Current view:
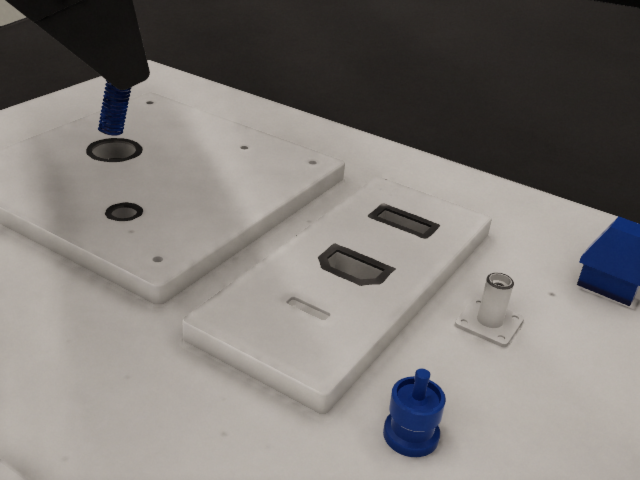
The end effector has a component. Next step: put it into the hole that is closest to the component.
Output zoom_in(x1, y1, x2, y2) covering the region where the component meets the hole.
zoom_in(10, 70, 200, 260)
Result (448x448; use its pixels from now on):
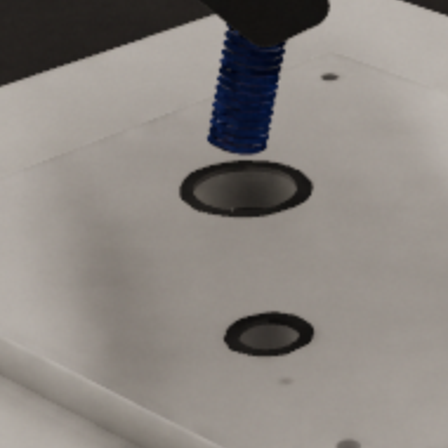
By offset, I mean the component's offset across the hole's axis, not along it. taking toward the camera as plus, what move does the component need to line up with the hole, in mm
+5.6 mm
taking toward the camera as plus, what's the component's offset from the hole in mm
-5.6 mm
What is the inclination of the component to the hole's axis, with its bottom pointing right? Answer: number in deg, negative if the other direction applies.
-14.1
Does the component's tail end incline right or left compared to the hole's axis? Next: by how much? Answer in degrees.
Right, 14.1°
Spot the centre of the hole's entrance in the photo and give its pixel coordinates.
(269, 333)
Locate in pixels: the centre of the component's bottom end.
(236, 144)
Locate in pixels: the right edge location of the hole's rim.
(299, 332)
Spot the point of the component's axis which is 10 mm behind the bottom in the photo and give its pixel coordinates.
(249, 78)
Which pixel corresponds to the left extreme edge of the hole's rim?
(238, 335)
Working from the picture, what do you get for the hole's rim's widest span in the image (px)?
61 px
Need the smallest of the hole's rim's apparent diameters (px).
30 px
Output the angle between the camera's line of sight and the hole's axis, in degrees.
59.4°
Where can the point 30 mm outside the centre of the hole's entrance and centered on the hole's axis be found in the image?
(255, 148)
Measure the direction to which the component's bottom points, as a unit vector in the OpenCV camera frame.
[-0.30, 0.85, 0.42]
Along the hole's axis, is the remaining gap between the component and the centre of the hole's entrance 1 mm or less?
No
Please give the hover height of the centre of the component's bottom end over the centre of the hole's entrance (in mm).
28.2 mm
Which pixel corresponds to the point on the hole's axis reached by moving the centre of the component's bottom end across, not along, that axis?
(256, 160)
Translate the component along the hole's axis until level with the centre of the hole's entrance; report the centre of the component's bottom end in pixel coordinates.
(250, 316)
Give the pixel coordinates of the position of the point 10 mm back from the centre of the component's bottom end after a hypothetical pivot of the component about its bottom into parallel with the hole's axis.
(231, 78)
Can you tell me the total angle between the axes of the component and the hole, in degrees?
14.3°
